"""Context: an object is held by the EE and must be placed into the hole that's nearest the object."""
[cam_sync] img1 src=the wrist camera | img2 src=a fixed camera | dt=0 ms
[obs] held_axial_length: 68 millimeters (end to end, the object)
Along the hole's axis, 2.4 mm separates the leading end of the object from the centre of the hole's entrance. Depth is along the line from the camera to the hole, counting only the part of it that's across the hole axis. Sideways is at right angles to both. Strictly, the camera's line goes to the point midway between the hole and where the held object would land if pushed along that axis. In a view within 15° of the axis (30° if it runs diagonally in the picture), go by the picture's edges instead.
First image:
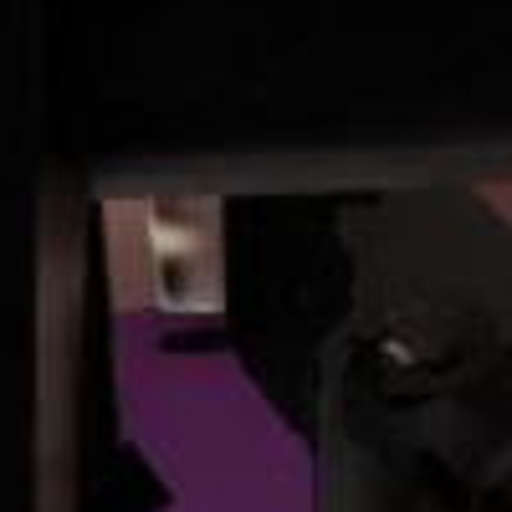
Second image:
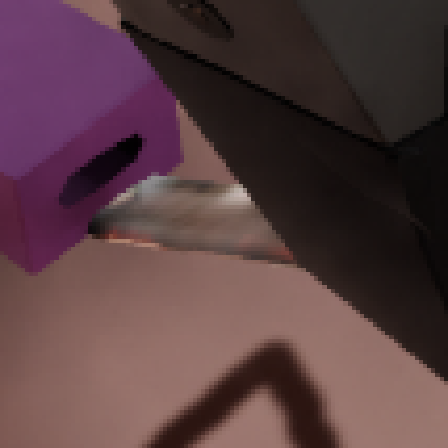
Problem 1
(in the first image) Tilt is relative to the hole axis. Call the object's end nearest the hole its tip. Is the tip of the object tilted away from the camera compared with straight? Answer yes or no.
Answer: yes

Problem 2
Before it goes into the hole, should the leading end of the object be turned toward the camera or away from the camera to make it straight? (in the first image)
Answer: toward

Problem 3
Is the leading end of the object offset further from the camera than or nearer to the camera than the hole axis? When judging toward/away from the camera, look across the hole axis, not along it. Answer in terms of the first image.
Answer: Further
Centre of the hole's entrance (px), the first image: [210, 340]
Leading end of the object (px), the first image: [207, 302]
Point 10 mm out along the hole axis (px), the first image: [206, 252]
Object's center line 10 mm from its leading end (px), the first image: [204, 247]
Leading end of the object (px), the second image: [122, 206]
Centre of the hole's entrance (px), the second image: [101, 170]
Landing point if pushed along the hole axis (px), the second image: [104, 193]
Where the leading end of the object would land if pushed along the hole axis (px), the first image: [208, 322]
